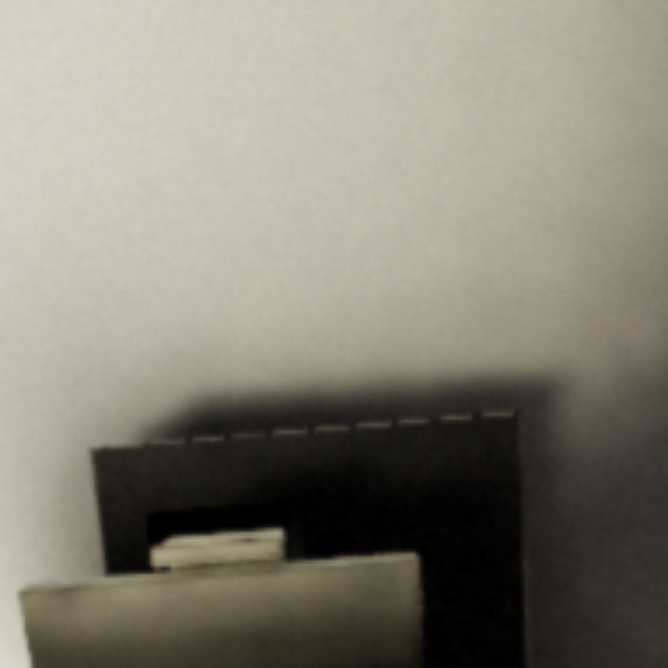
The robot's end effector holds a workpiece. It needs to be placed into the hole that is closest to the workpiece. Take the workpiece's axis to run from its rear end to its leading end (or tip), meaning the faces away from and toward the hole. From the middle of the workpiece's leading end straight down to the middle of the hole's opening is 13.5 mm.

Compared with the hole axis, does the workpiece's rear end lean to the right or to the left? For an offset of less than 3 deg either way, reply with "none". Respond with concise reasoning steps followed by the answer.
Leading end at (228, 550)
10 mm back along its center line: (221, 583)
If it were straight, that would be at (242, 559)
The difference has a component of 20.8 px to the left
At about 13.51 px/mm, that's 20.8 / 13.51 = 1.5 mm
Its rear end leans asin(1.5 / 10) = 9° that way, so its leading end points to the right
Answer: Left
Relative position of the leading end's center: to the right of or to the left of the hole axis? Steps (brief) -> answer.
Leading end at (228, 550), hole at (228, 558)
Gap along the axis ≈ 13.5 mm
Pushed straight in, it lands at (215, 541)
Its miss has a component of 12.8 px to the left
Scale that way ≈ 10.37 px/mm
Offset = 12.8 / 10.37 = 1.2 mm
Answer: Left
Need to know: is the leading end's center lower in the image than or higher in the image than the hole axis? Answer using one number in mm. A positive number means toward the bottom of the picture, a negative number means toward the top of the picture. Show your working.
Leading end at (228, 550), hole at (228, 558)
Gap along the axis ≈ 13.5 mm
Pushed straight in, it lands at (215, 541)
Its miss has a component of 17.4 px toward the top of the picture
Scale that way ≈ 10.47 px/mm
Offset = 17.4 / 10.47 = 1.7 mm
Answer: -1.7
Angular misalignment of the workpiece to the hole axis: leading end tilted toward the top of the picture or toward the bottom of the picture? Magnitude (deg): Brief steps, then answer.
Leading end at (228, 550)
10 mm back along its center line: (221, 583)
If it were straight, that would be at (242, 559)
The difference has a component of 24.4 px toward the bottom of the picture
At about 13.6 px/mm, that's 24.4 / 13.6 = 1.8 mm
Its rear end leans asin(1.8 / 10) = 10° that way, so its leading end points toward the top of the picture
Answer: Up, 10 deg
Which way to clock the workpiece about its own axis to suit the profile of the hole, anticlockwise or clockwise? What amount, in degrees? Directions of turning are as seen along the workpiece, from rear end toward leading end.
0 deg
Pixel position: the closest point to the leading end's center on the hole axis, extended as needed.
(243, 570)
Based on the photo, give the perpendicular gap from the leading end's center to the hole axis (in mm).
2.1 mm
